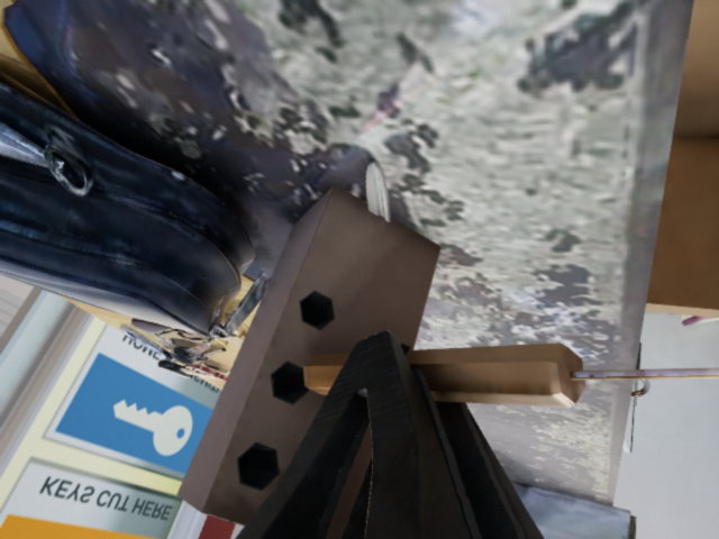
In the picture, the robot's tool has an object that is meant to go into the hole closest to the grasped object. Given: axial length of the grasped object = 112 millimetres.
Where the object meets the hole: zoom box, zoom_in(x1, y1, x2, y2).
zoom_in(230, 300, 350, 420)
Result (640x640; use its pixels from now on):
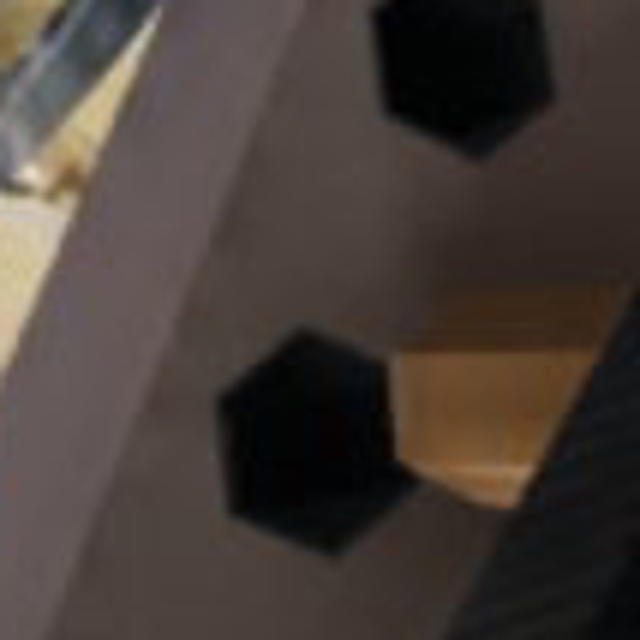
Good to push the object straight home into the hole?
Not yet. Swing the object's tail end 7.5 degrees toward the top of the picture and 9.7 degrees toward the viewer, pivoting on its leading end. Shift the object 0.5 mm toward the bottom of the picture and 4.9 mm toward the viewer. Then slide it straight in.
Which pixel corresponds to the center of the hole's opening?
(318, 442)
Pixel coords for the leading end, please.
(457, 398)
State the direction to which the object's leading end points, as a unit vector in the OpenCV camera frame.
[-0.62, 0.16, 0.77]
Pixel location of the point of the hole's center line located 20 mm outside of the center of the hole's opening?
(454, 409)
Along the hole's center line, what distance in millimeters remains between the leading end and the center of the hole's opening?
9.2 mm
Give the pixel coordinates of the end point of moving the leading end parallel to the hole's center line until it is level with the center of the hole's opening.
(395, 413)
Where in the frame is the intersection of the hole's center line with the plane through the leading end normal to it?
(377, 427)
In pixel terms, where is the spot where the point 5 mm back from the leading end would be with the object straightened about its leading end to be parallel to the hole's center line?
(493, 389)
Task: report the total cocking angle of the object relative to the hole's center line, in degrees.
12.2 degrees
